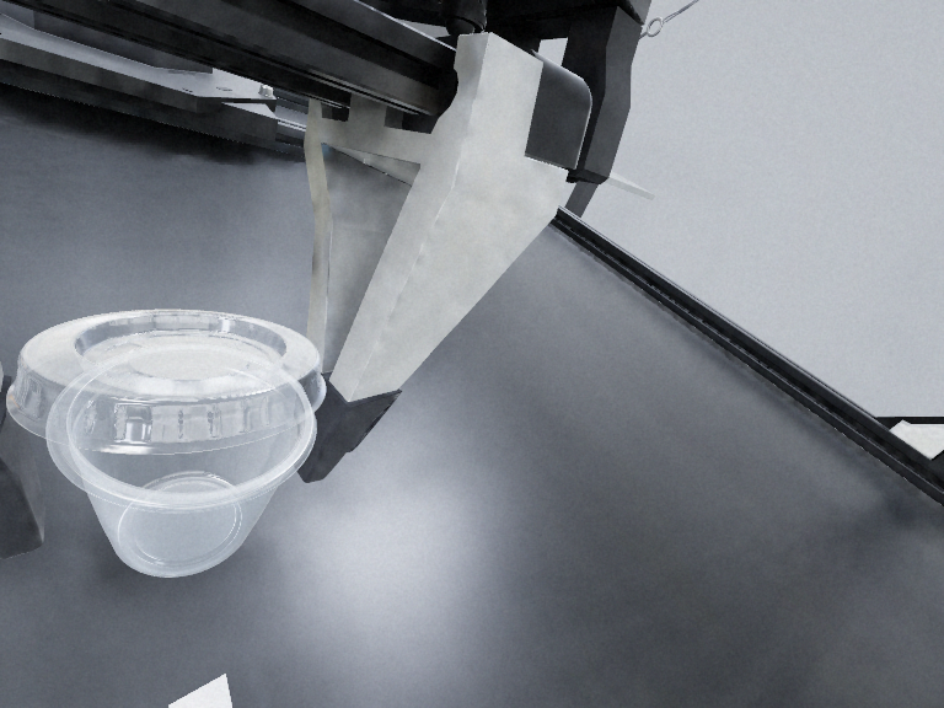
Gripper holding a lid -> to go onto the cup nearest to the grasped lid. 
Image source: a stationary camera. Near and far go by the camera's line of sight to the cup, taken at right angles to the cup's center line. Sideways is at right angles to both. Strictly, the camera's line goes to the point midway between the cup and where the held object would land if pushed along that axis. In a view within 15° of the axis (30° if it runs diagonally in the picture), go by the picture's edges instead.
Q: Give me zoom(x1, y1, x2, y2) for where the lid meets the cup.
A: zoom(0, 160, 530, 690)
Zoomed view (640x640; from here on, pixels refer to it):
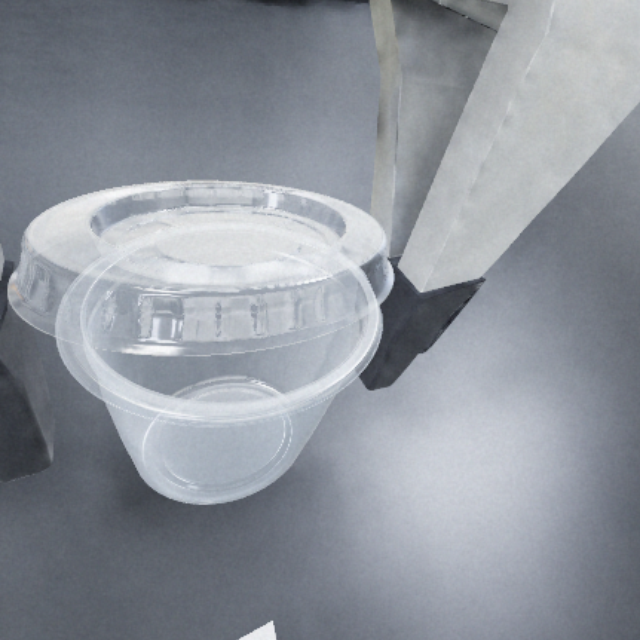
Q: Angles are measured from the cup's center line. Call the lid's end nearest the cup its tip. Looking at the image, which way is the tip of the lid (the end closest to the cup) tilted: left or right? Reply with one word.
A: right
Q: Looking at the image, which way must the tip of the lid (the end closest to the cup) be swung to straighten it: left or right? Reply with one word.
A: left
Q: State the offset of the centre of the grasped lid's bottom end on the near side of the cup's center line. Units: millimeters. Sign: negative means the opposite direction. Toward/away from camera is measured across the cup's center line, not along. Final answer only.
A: 0.0
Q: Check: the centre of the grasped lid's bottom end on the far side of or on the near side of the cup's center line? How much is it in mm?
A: 0.0 mm
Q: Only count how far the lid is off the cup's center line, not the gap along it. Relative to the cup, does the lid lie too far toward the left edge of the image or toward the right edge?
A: It lies too far toward the left edge.
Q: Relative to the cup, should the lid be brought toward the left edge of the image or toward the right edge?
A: It should be brought toward the right edge.
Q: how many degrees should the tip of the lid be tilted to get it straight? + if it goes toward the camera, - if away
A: -16°
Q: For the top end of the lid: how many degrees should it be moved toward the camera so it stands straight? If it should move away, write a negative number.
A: +16°
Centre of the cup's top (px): (242, 302)
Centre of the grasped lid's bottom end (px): (230, 268)
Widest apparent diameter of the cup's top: 331 px
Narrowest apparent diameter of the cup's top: 200 px
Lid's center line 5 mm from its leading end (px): (231, 238)
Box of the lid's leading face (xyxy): [8, 214, 393, 356]
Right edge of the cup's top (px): (385, 307)
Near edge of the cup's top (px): (230, 420)
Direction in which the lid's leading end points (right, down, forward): [-0.20, 0.93, 0.31]
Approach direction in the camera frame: [-0.38, 0.78, 0.49]
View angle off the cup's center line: 46°
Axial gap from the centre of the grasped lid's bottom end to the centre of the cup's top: 6.9 mm
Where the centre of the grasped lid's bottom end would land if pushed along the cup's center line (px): (227, 302)
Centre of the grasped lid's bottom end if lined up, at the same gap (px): (247, 269)
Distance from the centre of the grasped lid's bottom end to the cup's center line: 2.1 mm
